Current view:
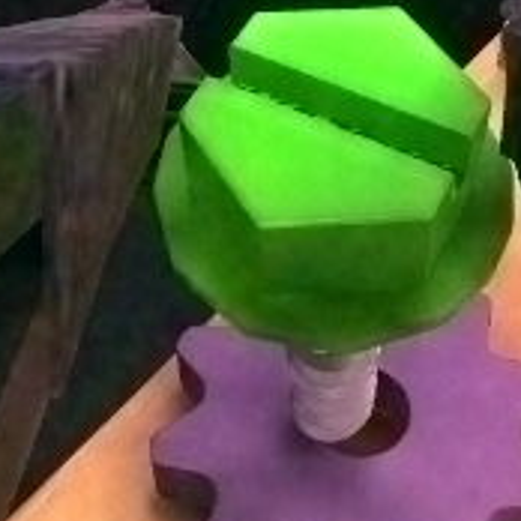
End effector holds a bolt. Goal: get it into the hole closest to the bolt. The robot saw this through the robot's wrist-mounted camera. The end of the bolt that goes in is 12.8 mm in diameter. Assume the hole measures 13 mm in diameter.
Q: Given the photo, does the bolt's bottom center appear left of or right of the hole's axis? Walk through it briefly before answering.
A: Bottom at [331, 401], hole at [359, 409]
Gap along the axis ≈ 3.5 mm
Pushed straight in, it lands at [330, 416]
Its miss has a component of 28.7 px left
Scale that way ≈ 7.64 px/mm
Offset = 28.7 / 7.64 = 3.8 mm
Final answer: left

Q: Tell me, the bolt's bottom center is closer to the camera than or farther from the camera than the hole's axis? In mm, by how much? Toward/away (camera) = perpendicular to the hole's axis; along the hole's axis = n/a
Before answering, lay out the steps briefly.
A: Bottom at [331, 401], hole at [359, 409]
Gap along the axis ≈ 3.5 mm
Pushed straight in, it lands at [330, 416]
Its miss has a component of 8.6 px closer to the camera
Scale that way ≈ 6.86 px/mm
Offset = 8.6 / 6.86 = 1.3 mm
Final answer: 1.3 mm closer

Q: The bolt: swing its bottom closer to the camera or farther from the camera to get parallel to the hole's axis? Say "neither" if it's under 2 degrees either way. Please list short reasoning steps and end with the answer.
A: If it were straight, the bolt would be seen about 33° from end-on
It's seen about 23° from end-on
Its top leans 33 - 23 = 10° closer to the camera, so its bottom points farther from the camera
Final answer: closer

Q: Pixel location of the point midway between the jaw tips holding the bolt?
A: [339, 29]

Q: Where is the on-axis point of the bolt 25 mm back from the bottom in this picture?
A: [332, 306]

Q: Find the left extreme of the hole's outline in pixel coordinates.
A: [308, 406]

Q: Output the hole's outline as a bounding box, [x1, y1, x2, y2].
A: [309, 365, 410, 456]

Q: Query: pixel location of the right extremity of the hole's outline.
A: [410, 411]

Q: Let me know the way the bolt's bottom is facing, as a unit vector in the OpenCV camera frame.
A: [-0.01, 0.68, 0.74]

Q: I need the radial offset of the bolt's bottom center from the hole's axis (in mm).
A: 4.0
